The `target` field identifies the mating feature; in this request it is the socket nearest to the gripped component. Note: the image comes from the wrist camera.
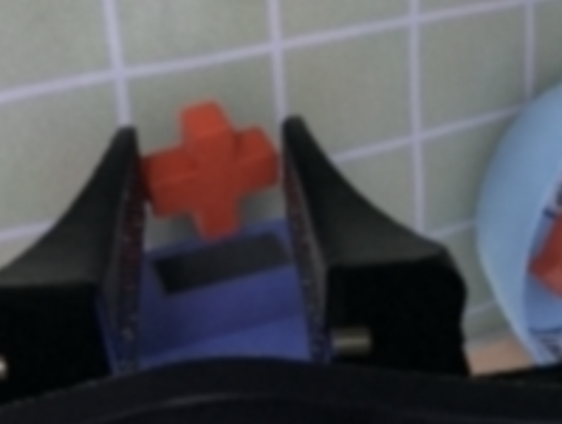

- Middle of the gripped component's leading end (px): (214, 223)
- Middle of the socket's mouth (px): (221, 262)
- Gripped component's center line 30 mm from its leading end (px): (206, 127)
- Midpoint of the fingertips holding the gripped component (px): (211, 160)
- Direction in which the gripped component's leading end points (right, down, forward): [0.00, 0.82, 0.58]
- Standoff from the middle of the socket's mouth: 7.4 mm
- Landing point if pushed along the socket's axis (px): (214, 244)
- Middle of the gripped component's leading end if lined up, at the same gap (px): (222, 241)

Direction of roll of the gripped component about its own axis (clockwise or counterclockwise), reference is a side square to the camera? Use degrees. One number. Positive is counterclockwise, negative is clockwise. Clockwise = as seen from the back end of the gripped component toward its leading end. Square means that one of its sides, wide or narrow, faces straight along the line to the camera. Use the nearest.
16

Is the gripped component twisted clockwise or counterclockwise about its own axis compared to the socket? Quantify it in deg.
Clockwise, 1°

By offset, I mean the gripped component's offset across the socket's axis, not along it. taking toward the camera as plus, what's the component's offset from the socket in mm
-6.7 mm

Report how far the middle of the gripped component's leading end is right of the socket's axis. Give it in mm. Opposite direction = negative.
-2.0

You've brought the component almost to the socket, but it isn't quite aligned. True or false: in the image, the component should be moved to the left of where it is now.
False

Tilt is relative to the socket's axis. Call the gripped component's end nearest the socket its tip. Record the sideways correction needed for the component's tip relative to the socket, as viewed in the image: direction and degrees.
Left, 4°

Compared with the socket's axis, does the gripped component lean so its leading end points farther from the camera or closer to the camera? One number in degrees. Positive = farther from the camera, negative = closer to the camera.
1

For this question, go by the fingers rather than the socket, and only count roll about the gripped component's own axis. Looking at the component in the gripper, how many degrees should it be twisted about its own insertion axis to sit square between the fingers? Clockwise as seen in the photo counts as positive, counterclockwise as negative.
17°

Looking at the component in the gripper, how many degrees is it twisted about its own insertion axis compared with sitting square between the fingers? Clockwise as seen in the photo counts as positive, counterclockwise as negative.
-17°
